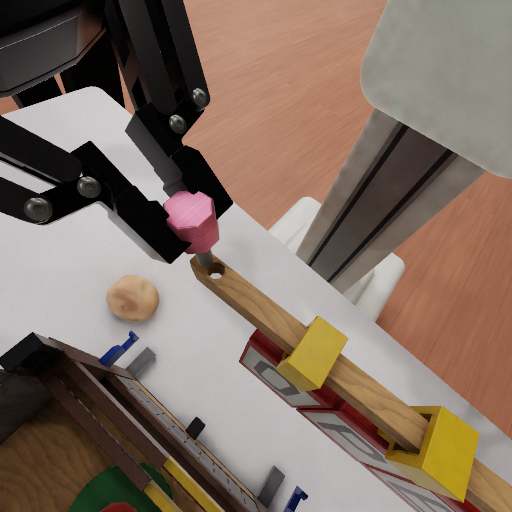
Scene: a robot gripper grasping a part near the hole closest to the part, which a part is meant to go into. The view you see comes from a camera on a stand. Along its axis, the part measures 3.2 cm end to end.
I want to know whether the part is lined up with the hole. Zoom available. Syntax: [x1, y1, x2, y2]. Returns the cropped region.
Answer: [150, 180, 250, 280]
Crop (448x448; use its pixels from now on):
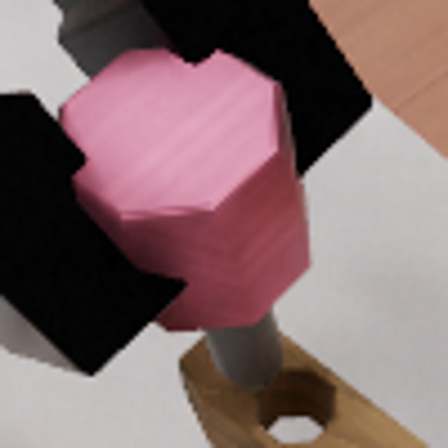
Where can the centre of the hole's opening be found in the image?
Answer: (295, 406)
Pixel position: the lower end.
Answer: (259, 379)
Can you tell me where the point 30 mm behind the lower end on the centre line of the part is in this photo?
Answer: (174, 146)
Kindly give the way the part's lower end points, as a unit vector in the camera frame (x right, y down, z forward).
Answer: [0.01, 0.48, 0.88]
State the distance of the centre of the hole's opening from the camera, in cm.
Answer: 9.9 cm
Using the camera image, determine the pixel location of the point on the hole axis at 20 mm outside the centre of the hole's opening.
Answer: (299, 275)
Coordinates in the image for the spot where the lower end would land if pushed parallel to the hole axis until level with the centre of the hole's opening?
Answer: (259, 391)
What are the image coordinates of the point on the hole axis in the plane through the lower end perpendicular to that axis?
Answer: (296, 394)
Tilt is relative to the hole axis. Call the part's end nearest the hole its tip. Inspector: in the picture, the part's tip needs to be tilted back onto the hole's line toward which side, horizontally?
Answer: Left
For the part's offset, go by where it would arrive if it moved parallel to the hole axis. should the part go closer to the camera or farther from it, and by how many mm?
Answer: closer to the camera, 1 mm
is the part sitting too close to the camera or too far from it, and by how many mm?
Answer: too far from the camera, 1 mm
